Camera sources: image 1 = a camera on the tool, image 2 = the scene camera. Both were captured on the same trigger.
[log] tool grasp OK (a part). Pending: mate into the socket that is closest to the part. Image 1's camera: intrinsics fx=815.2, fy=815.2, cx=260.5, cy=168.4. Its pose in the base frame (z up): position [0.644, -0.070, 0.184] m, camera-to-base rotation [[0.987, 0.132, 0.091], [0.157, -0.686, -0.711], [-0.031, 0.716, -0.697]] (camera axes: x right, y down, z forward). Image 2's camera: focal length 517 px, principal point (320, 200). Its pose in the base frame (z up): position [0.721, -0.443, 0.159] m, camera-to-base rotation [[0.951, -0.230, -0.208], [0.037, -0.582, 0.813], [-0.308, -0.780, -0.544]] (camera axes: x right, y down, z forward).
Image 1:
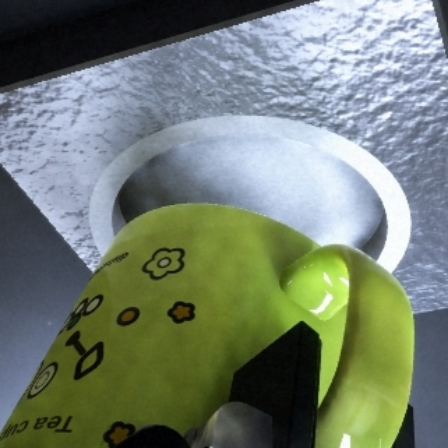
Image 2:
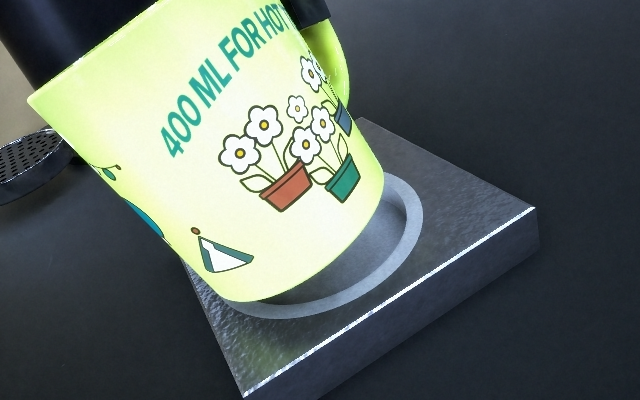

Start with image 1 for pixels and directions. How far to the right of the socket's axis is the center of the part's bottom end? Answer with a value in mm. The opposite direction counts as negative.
-3.0

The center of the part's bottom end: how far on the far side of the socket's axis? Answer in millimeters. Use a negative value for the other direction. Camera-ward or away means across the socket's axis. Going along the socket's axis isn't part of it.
+12.6

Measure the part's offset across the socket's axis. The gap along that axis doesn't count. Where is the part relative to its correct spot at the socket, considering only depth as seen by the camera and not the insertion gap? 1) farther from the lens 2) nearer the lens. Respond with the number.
1

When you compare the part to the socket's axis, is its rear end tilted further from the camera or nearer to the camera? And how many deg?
4 deg nearer

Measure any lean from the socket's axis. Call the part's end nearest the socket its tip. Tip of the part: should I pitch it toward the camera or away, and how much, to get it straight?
Toward, 4°

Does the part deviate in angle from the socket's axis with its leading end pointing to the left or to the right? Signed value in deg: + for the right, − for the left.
+14
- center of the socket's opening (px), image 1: (249, 233)
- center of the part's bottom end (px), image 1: (235, 302)
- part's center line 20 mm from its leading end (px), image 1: (215, 354)
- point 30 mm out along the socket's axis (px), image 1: (245, 315)
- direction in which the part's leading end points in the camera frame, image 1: [0.26, -0.64, 0.72]
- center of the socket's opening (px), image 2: (313, 232)
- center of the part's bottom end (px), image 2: (295, 222)
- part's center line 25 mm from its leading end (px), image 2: (259, 177)
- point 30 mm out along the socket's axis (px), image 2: (290, 178)
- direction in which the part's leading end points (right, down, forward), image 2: [0.53, 0.72, 0.45]
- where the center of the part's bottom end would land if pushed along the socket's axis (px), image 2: (308, 252)
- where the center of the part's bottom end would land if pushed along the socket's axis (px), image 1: (238, 258)

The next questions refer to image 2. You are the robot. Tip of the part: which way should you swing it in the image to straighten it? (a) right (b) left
b
